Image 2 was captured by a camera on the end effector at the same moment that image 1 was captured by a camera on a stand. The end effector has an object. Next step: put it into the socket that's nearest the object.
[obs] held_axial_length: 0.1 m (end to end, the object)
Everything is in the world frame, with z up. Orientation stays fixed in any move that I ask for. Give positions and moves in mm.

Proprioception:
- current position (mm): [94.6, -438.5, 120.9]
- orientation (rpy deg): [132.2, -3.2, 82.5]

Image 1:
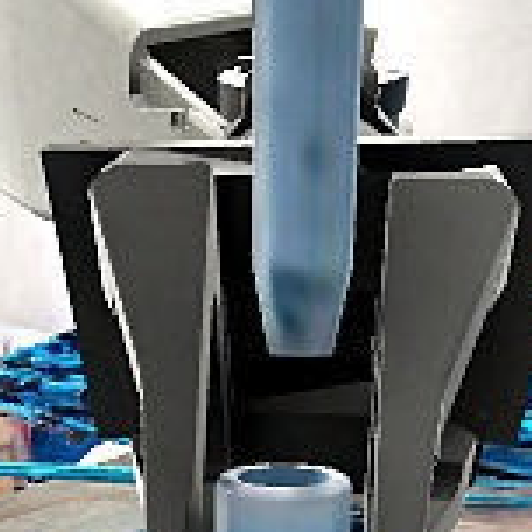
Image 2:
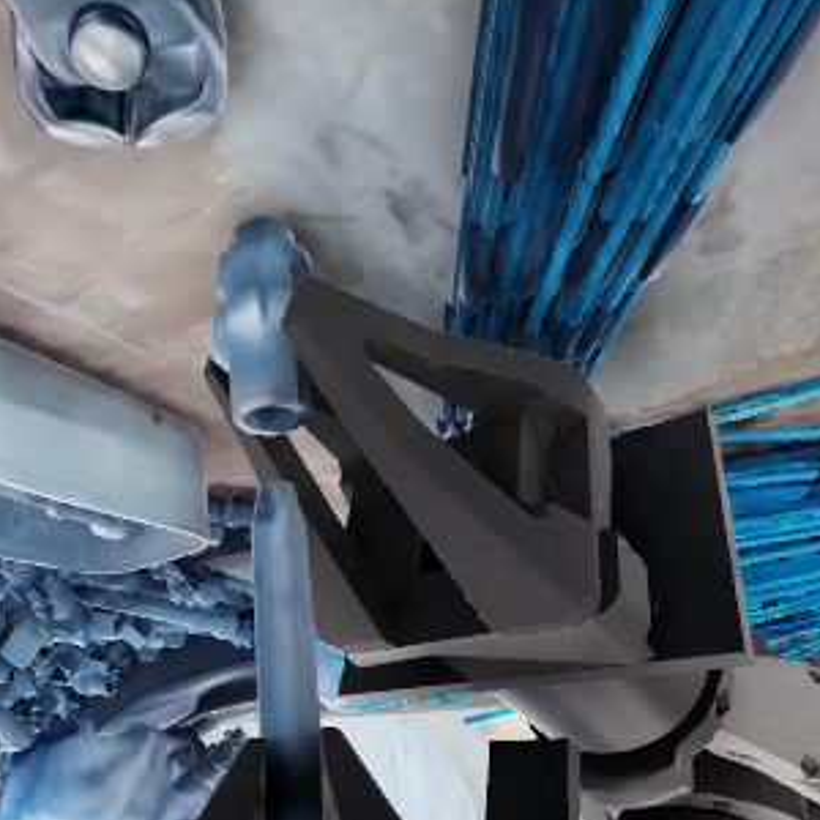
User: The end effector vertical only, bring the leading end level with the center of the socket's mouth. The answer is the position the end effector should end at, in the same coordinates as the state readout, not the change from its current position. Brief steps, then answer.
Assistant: Now at [94.6, -438.5, 120.9]
Move by [0.0, 0.0, -13.2]
x: 94.6 + 0.0 = 94.6
y: -438.5 + 0.0 = -438.5
z: 120.9 - 13.2 = 107.7
So: [94.6, -438.5, 107.7]
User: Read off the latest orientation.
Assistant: [132.2, -3.2, 82.5]
